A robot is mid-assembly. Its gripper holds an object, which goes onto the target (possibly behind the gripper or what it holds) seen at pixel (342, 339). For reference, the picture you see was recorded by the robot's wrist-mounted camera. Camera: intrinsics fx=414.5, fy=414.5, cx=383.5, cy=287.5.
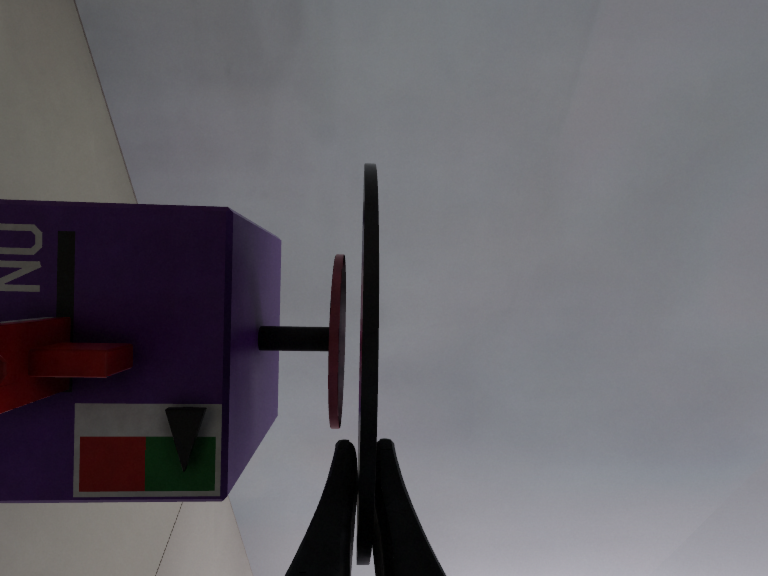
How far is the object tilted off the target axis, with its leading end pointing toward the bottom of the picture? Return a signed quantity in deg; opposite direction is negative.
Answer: 0
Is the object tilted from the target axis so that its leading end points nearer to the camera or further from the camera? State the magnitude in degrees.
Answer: 0°
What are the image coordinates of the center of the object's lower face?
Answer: (360, 349)
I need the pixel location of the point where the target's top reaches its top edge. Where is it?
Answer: (345, 255)
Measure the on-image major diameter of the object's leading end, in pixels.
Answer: 400 px
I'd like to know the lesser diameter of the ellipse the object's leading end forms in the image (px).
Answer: 7 px
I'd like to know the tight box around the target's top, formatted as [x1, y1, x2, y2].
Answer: [338, 254, 346, 427]
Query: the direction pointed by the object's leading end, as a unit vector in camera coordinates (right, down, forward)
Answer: [-1.00, -0.02, -0.06]
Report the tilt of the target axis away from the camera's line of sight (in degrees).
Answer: 88°
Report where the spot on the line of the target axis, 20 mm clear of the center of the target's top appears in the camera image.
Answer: (383, 340)
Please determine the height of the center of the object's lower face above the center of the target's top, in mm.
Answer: 8.6 mm
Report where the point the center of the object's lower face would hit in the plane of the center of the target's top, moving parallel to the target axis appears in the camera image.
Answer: (339, 349)
